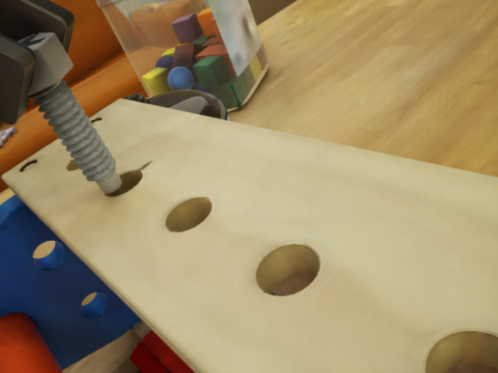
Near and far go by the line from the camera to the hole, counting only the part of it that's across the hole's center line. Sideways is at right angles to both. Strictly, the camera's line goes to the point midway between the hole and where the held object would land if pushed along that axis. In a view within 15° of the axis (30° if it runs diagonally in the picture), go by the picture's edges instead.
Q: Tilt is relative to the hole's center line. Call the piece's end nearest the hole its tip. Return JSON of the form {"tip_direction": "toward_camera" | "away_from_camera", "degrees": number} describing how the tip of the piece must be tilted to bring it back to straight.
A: {"tip_direction": "toward_camera", "degrees": 4}
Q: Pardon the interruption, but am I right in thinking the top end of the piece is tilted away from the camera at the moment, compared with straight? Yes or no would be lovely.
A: No
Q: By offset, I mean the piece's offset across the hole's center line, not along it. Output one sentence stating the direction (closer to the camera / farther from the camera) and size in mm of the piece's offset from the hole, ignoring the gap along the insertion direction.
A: The piece is 2.6 mm closer to the camera.
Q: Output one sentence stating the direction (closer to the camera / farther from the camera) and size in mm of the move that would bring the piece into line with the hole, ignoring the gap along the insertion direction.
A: Move it 2.6 mm farther from the camera.
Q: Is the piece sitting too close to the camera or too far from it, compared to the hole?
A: Too close
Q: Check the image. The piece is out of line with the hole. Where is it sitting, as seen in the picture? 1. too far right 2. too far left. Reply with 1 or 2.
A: 2
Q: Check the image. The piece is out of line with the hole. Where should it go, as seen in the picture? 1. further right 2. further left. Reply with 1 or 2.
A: 1
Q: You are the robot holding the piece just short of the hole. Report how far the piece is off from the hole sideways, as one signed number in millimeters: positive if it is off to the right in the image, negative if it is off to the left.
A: -3.9 mm
